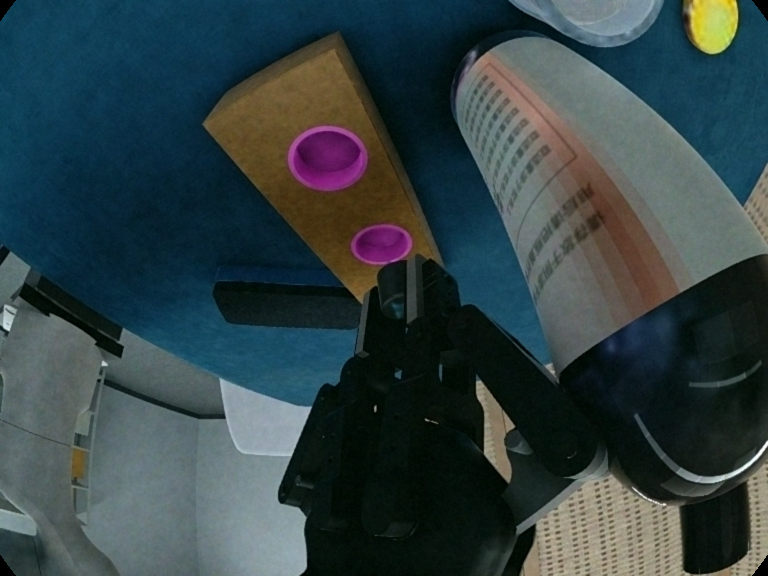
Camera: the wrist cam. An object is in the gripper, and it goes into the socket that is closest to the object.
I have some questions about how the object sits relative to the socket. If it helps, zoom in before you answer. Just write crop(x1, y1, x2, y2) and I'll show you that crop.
crop(340, 180, 480, 320)
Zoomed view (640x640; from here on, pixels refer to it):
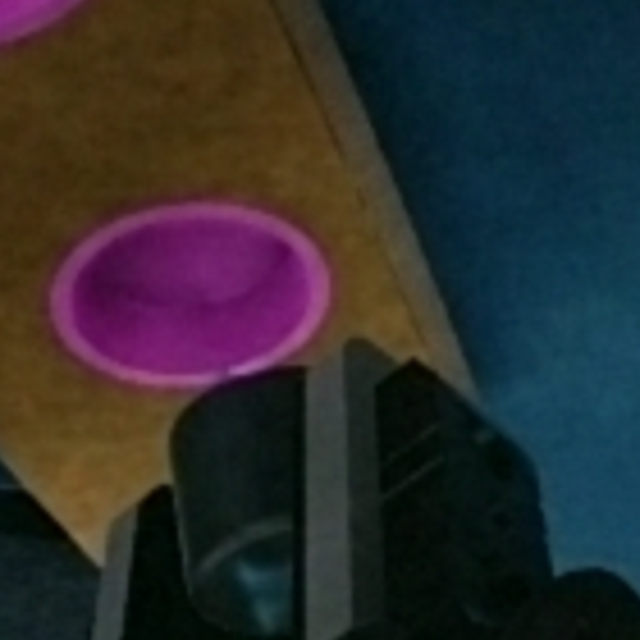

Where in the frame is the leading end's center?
[274, 434]

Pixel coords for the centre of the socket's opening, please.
[191, 301]

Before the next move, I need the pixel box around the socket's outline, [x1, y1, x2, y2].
[69, 217, 310, 375]

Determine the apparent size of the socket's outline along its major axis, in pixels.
242 px

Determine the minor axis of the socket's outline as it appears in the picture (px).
156 px

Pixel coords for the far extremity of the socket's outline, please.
[201, 374]

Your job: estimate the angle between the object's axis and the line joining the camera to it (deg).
54 degrees

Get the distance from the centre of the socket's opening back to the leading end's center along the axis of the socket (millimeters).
22 mm

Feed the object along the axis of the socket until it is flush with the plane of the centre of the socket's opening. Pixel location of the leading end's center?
[253, 277]

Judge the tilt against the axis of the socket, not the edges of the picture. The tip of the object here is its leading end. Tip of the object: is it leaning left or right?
Left.

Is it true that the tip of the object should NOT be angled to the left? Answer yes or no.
yes

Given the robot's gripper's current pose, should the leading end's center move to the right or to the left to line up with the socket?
Left

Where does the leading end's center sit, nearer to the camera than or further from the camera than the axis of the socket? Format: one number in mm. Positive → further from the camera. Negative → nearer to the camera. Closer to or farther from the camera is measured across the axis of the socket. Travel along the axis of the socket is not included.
-3

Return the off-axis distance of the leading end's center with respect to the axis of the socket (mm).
8 mm
